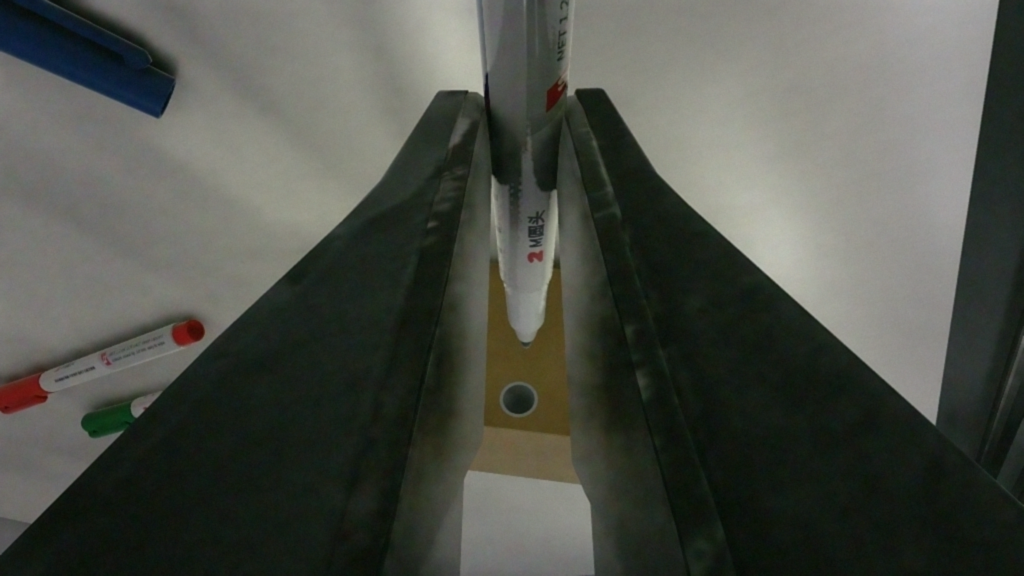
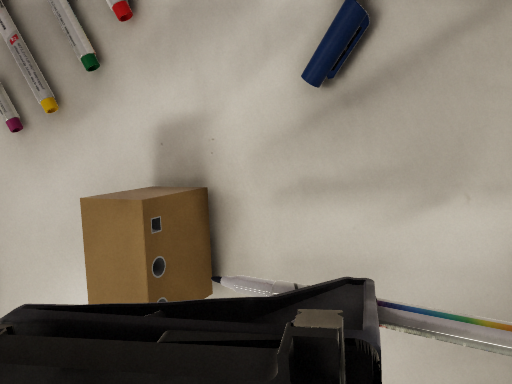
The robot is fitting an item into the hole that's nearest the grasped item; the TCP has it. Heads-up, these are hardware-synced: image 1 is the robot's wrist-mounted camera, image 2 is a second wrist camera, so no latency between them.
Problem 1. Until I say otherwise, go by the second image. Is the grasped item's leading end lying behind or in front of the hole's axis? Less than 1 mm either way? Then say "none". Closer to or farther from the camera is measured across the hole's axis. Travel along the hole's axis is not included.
behind
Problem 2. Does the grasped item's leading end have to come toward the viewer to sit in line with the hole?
yes
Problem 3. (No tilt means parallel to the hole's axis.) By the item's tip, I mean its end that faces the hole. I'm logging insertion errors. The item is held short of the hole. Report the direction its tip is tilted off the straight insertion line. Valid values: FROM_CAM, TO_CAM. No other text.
FROM_CAM
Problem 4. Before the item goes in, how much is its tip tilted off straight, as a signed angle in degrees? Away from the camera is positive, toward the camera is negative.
+5°
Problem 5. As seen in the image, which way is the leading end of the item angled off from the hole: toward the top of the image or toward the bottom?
top
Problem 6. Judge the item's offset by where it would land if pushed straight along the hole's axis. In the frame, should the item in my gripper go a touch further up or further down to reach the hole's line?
up
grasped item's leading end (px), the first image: [526, 345]
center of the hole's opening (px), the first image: [518, 399]
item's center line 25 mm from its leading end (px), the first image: [526, 297]
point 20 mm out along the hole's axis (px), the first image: [516, 366]
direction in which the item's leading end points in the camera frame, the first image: [0.02, 0.48, 0.87]
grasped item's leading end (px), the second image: [211, 278]
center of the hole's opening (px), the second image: [158, 266]
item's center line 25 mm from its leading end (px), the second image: [255, 287]
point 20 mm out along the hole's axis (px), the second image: [191, 270]
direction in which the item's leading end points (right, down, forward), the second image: [-0.84, -0.06, 0.54]
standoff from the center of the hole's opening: 31 mm
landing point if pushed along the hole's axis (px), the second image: [159, 271]
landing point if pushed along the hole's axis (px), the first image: [528, 398]
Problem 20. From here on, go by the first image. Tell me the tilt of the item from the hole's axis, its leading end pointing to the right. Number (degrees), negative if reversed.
-1
